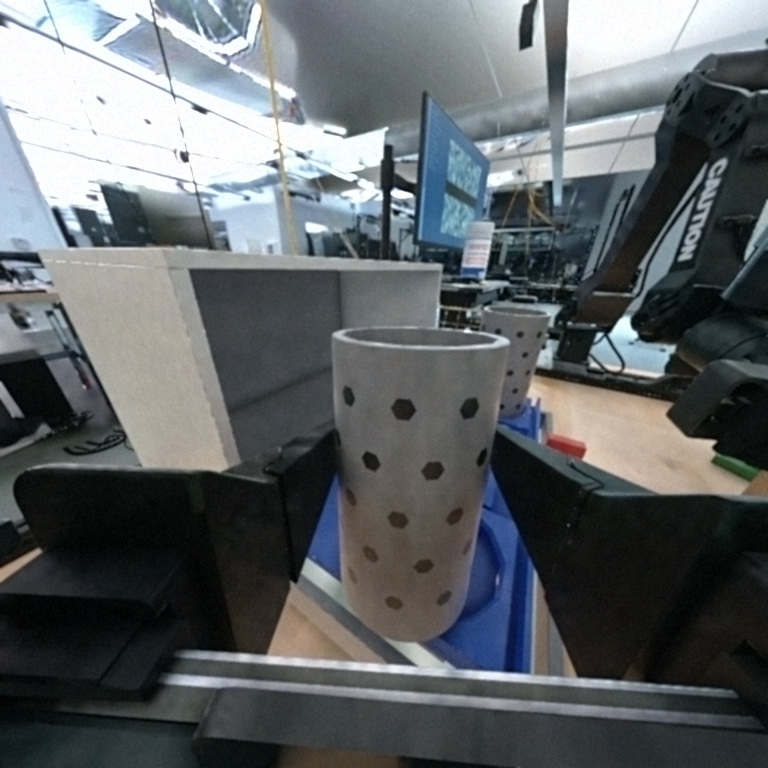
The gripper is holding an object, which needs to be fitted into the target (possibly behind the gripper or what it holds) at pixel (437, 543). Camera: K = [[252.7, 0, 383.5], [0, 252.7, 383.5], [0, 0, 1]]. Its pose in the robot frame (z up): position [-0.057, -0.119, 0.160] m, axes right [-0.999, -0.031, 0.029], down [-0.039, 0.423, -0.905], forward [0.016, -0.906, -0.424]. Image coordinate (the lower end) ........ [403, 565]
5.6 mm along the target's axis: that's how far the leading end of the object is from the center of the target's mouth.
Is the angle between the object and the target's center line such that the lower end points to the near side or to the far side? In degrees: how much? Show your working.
Lower end at [403, 565]
50 mm back along its center line: [408, 476]
If it were straight, that would be at [411, 488]
The difference has a component of 11.7 px to the far side
At about 1.89 px/mm, that's 11.7 / 1.89 = 6.2 mm
Its top leans asin(6.2 / 50) = 7° that way, so its lower end points to the near side
Answer: 7° to the near side

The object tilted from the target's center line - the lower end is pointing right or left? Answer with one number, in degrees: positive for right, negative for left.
2

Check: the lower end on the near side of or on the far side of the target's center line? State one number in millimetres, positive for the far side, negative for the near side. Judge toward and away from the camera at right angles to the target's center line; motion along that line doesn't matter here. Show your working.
Lower end at [403, 565], target at [437, 543]
Gap along the axis ≈ 5.6 mm
Pushed straight in, it lands at [402, 572]
Its miss has a component of 37.9 px to the near side
Scale that way ≈ 1.98 px/mm
Offset = 37.9 / 1.98 = 19.1 mm
Answer: -19.1

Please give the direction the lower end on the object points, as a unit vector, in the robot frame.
[-0.01, 0.13, -0.99]

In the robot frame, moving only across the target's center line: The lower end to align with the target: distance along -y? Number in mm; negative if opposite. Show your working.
Move right ≈ 15.0 mm, along [-0.97, 0.25, 0.00]
Move to the far side ≈ 19.1 mm, along [-0.25, -0.97, 0.00]
y: 15.0 × 0.25 + 19.1 × -0.97 = -14.8 mm
Answer: 14.8

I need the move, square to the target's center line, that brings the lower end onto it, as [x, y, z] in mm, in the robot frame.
[-19.2, -14.9, 0.0]

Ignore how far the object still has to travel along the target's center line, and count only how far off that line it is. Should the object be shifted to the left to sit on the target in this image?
No

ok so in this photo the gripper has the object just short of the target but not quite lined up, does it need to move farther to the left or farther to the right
farther to the right

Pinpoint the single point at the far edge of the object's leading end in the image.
[413, 517]

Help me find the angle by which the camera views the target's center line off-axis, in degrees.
35

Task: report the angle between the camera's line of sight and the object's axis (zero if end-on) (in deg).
37

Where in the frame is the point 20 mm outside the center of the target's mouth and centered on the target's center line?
[442, 518]

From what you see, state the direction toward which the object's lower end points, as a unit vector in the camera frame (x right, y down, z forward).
[-0.02, 0.95, 0.30]

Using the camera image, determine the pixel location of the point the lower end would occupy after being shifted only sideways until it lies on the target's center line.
[438, 536]
